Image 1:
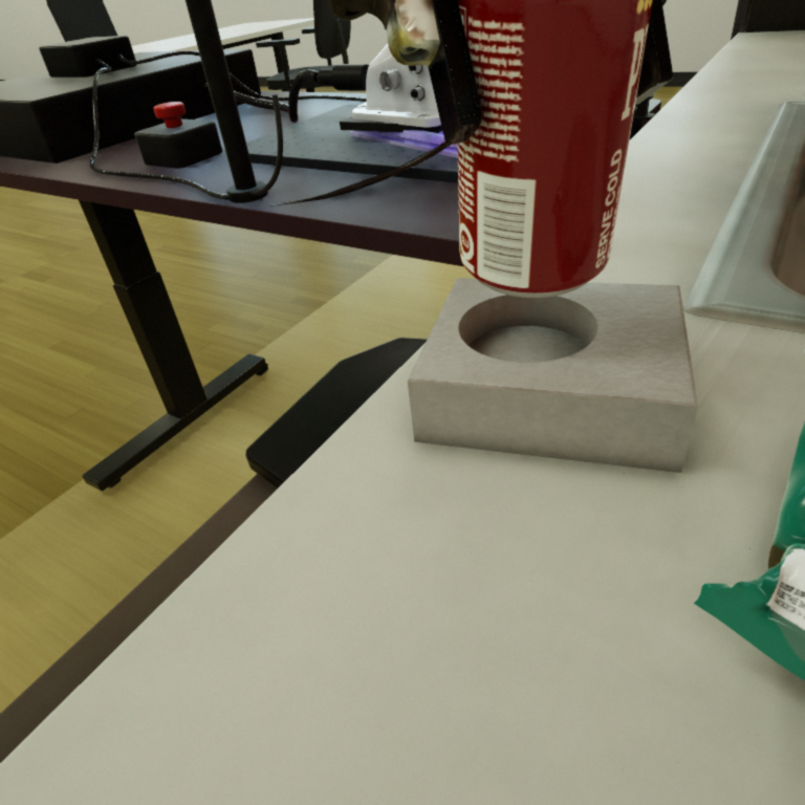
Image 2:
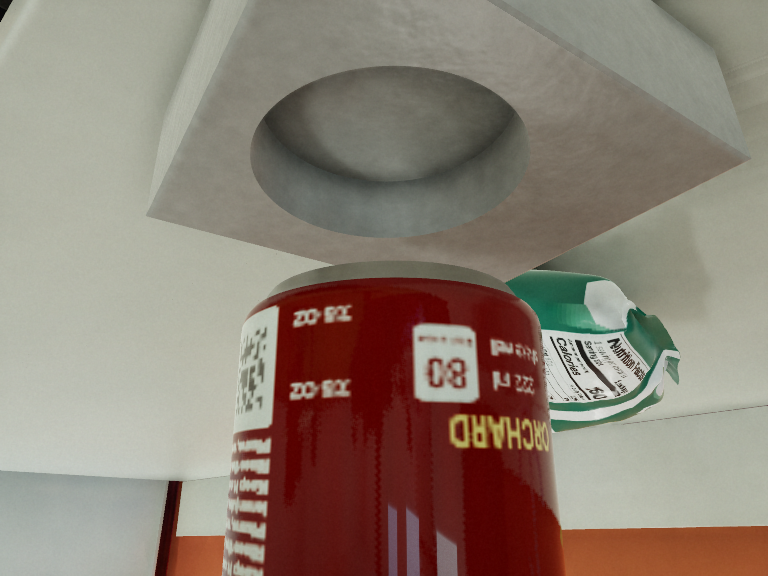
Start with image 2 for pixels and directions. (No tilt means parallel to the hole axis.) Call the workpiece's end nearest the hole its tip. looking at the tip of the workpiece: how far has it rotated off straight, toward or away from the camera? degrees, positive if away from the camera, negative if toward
-5°
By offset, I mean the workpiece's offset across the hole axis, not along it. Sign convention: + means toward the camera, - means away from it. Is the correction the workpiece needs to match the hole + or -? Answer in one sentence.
The correction is +.
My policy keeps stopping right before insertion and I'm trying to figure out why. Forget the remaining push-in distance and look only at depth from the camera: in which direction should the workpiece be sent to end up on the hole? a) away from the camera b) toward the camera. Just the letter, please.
b
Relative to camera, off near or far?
Far
